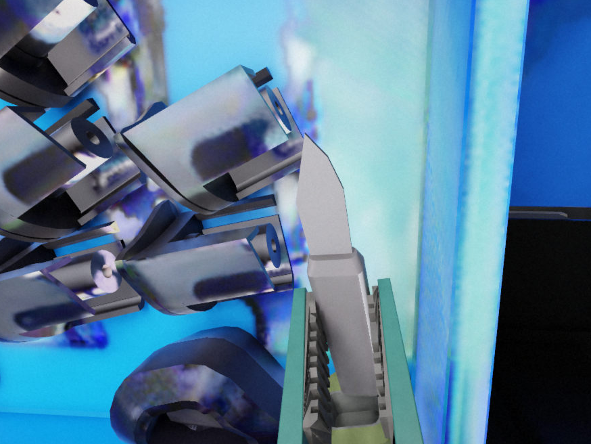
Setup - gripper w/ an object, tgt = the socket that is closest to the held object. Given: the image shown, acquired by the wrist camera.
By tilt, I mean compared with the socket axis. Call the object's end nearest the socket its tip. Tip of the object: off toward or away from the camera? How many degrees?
Toward, 5.0°
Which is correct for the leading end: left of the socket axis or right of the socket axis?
Right
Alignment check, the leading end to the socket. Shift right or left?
Left
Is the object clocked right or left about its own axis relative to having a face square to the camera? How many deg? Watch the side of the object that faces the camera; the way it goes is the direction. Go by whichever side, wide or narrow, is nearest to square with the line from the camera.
Left, 15.1°
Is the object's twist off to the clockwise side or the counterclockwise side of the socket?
clockwise
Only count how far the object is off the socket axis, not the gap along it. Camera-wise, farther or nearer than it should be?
Farther
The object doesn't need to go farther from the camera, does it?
No, it doesn't.
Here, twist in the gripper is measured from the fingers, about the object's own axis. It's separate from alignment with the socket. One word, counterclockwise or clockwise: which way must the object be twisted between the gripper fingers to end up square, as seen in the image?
counterclockwise
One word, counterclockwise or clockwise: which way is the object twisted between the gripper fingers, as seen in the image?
clockwise
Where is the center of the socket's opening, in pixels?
(352, 407)
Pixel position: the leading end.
(363, 387)
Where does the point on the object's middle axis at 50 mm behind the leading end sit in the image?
(345, 309)
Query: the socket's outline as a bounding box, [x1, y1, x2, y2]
[326, 388, 380, 428]
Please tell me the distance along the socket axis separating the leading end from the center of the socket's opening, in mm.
4.1 mm
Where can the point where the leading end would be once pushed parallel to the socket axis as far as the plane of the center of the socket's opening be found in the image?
(364, 391)
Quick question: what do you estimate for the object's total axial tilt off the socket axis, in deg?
5.2°
